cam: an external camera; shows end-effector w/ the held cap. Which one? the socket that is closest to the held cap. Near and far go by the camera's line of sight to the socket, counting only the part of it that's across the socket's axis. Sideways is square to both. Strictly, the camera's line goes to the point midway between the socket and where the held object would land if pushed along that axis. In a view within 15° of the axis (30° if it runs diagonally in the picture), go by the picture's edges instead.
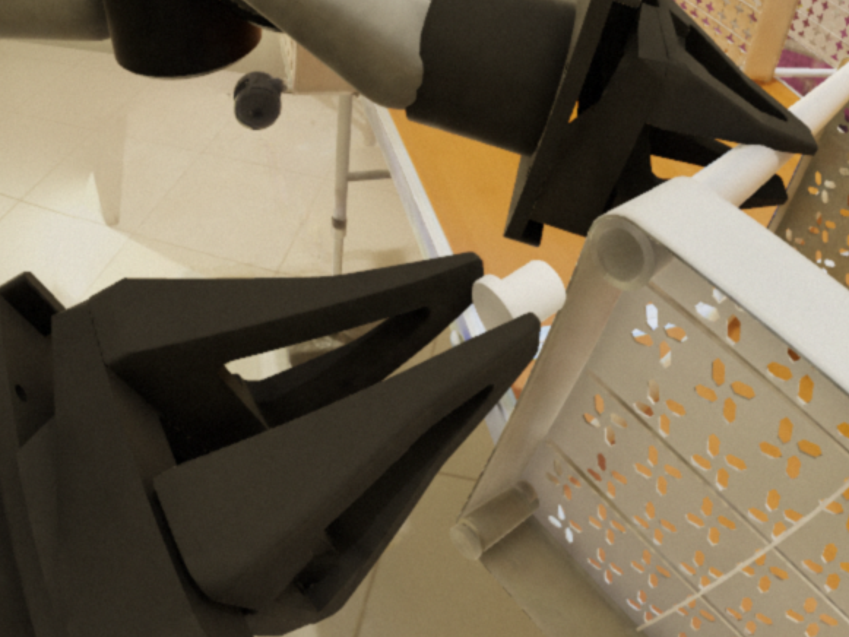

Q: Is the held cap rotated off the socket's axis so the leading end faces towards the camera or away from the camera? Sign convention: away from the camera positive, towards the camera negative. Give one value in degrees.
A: -14
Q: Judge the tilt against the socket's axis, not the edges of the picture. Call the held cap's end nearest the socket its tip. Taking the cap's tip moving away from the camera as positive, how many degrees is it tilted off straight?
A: -14°
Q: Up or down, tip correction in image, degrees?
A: Down 2°
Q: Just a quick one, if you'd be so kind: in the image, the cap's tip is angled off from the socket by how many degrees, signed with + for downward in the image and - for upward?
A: -2°
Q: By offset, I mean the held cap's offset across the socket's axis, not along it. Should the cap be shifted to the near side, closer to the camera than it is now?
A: Yes
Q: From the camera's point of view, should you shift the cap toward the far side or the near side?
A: The near side
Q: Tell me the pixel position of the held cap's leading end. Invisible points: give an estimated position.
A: [548, 282]
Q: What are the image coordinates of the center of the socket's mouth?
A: [620, 255]
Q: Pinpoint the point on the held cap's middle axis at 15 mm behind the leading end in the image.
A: [497, 316]
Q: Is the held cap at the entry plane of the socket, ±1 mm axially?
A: No
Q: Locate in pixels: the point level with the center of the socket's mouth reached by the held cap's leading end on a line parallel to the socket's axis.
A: [591, 256]
